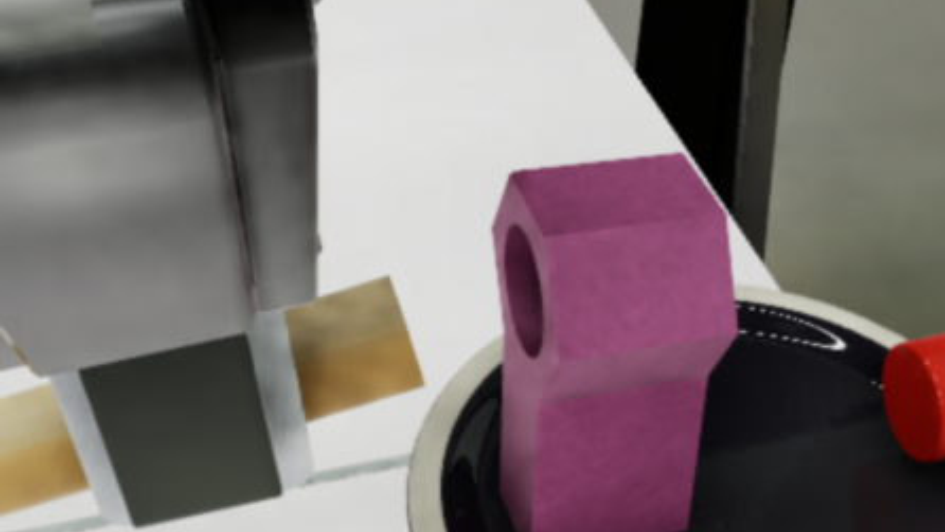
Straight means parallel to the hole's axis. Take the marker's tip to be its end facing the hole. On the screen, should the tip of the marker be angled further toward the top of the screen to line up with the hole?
No
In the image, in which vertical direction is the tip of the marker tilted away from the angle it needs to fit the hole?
Up
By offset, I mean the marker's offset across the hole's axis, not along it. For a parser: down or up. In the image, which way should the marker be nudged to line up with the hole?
up
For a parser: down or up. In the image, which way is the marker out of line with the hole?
down
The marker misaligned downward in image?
Yes
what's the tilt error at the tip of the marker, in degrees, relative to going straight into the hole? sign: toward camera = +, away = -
+9°
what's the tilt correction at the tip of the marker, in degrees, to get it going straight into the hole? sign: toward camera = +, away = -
-9°
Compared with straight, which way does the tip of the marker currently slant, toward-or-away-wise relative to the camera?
Toward the camera
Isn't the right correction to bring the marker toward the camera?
Yes
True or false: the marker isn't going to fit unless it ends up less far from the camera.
True
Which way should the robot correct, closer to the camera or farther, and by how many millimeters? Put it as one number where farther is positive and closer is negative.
-8.7 mm
